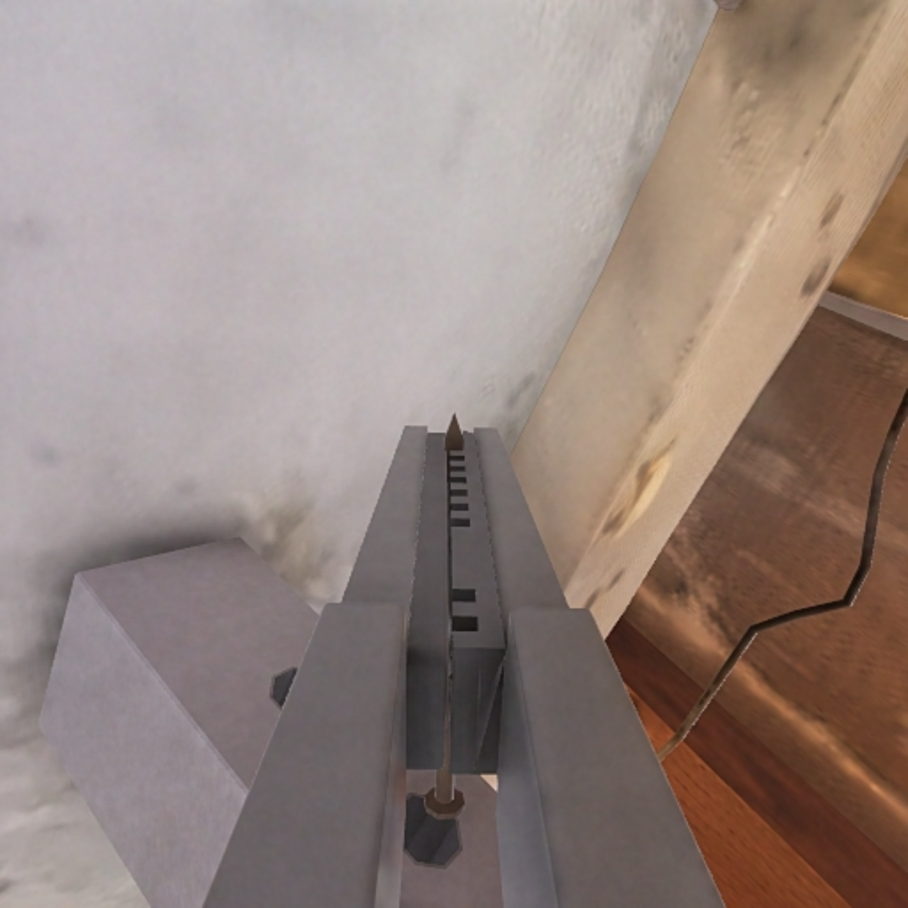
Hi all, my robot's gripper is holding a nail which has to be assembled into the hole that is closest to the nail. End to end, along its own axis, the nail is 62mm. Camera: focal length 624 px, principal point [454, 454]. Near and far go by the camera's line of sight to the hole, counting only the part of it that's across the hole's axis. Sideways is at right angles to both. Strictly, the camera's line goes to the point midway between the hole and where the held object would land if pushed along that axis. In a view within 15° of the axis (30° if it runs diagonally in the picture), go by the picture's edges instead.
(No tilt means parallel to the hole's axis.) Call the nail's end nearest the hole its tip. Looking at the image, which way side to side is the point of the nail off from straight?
Right
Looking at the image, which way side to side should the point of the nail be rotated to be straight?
Left
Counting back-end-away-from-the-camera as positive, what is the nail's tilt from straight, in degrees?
2.1 degrees
